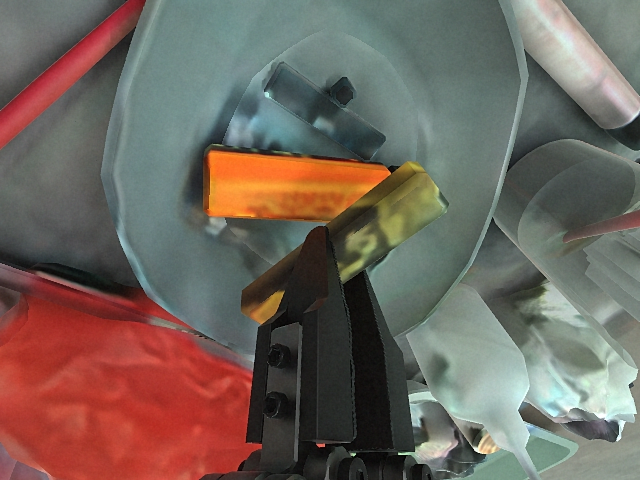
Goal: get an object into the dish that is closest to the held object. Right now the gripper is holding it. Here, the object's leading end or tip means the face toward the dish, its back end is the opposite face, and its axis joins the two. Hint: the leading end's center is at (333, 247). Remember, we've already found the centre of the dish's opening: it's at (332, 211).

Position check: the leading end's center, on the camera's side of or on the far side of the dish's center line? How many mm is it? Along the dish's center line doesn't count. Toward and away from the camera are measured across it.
Far side, 8.5 mm
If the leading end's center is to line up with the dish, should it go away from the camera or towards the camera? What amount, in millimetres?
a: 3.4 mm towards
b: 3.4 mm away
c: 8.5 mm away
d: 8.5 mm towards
d
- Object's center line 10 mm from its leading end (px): (338, 267)
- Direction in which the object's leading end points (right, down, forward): [-0.13, -0.60, 0.79]
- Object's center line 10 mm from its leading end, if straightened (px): (339, 266)
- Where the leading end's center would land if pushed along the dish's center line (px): (329, 233)
